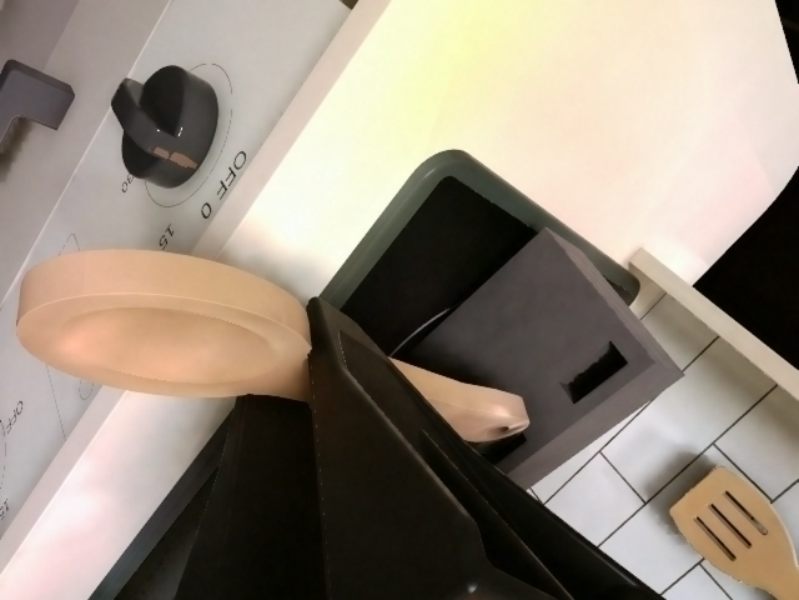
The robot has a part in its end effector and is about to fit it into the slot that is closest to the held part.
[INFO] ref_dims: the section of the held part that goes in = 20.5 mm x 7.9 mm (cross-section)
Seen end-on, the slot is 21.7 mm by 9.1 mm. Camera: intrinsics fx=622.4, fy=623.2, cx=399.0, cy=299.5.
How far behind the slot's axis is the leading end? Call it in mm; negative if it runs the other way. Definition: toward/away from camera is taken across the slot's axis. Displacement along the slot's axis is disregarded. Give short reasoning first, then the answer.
Leading end at (509, 423), slot at (496, 447)
Gap along the axis ≈ 8.2 mm
Pushed straight in, it lands at (521, 424)
Its miss has a component of 23.6 px toward the viewer
Scale that way ≈ 2.63 px/mm
Offset = 23.6 / 2.63 = 9.0 mm
Answer: -9.0

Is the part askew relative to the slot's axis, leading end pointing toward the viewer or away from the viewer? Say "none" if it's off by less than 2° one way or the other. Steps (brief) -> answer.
Leading end at (509, 423)
50 mm back along its center line: (421, 398)
If it were straight, that would be at (418, 413)
The difference has a component of 2.3 px toward the viewer
At about 3.03 px/mm, that's 2.3 / 3.03 = 0.8 mm
Its rear end leans asin(0.8 / 50) = 1° that way, so its leading end points away from the viewer
Answer: none

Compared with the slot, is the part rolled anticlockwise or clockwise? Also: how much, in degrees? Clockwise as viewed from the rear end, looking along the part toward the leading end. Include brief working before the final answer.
Across its leading end, its midline runs from (506, 411) to (512, 434)
Matched to the slot, that would run from (503, 413) to (515, 433)
So it's rolled about 15° clockwise
Answer: clockwise, 15°

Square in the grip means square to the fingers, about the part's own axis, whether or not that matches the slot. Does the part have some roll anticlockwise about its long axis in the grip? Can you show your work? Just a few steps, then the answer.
Across its leading end, its midline runs from (506, 411) to (512, 434)
Square in the fingers, that would run from (503, 413) to (515, 433)
So it's rolled about 15° clockwise
Answer: no

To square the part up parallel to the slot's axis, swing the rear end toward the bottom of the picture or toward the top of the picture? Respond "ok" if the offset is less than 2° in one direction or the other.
down

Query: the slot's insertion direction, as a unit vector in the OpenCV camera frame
[0.62, 0.20, 0.76]

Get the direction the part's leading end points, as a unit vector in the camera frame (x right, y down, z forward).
[0.60, 0.28, 0.75]
